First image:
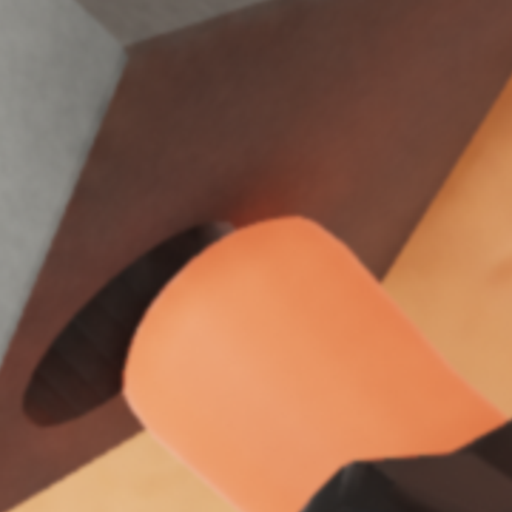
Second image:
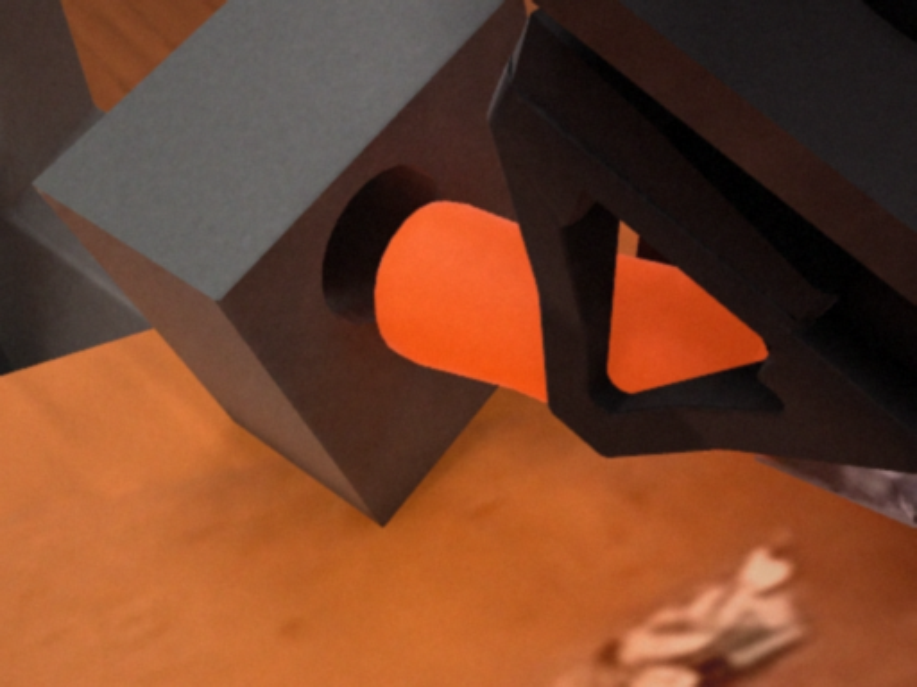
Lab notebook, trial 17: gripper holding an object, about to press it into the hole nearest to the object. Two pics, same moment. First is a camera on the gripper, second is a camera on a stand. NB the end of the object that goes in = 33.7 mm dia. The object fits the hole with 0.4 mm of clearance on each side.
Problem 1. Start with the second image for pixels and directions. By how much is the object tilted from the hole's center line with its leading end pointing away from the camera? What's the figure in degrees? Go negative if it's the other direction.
3

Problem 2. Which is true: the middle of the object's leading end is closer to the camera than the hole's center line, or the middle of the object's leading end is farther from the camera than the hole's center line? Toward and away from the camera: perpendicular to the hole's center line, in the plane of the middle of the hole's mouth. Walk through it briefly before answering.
The second image: leading end at [420, 277], hole at [385, 246]
The first image: leading end at [217, 307], hole at [134, 325]
Let g be the gap along the axis, d the offset away from the second image's camera, and s the offset downward in the second image
s ≈ 2.1 mm
In the second image it looks 9.3 mm out along the axis: 0.81 g + 0.59 d = 9.3
In the first image it looks 9.0 mm across the axis (right is positive): 0.95 d - 0.31 s = 9.0
Solving: g = 4.1 mm, d = 10.2 mm
Answer: Farther

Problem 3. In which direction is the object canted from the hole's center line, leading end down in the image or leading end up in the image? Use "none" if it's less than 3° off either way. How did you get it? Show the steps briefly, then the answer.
Leading end at [420, 277]
50 mm back along its center line: [631, 345]
If it were straight, that would be at [619, 384]
The difference has a component of 39.9 px up in the image
At about 5.47 px/mm, that's 39.9 / 5.47 = 7.3 mm
Its rear end leans asin(7.3 / 50) = 8° that way, so its leading end points down in the image
Answer: Down

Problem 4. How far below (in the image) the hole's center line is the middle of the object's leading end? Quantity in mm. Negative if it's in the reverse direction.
2.1
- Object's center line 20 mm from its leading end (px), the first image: [320, 410]
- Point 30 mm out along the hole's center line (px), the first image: [301, 495]
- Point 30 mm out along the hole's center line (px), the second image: [500, 308]
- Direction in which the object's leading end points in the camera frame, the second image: [-0.79, -0.28, 0.55]
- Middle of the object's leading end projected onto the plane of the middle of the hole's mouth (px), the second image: [405, 269]
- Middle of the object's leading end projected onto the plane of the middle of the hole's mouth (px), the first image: [195, 286]

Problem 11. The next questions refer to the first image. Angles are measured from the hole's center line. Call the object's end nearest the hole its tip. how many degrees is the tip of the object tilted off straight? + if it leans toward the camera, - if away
-9°

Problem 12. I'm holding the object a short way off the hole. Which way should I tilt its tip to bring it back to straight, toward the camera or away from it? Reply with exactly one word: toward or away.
toward

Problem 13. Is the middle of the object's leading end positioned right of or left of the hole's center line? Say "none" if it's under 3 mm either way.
Right

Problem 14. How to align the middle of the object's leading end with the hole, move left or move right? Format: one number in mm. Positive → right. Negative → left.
-8.9
